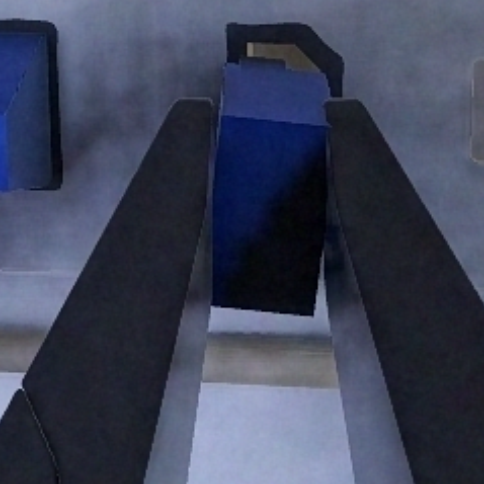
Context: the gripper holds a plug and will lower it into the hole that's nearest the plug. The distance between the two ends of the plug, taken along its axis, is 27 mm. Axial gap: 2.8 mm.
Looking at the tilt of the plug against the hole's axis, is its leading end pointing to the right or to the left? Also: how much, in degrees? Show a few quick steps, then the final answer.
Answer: Leading end at x=263, y=118
20 mm back along its center line: x=266, y=187
If it were straight, that would be at x=253, y=183
The difference has a component of 13.9 px to the right
At about 9.09 px/mm, that's 13.9 / 9.09 = 1.5 mm
Its rear end leans asin(1.5 / 20) = 4° that way, so its leading end points to the left
Final answer: Left, 4°
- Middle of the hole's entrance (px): x=281, y=111
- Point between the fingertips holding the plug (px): x=256, y=126
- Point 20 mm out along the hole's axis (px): x=275, y=173
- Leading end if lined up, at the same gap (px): x=280, y=118
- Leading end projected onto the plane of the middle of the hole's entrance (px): x=264, y=111
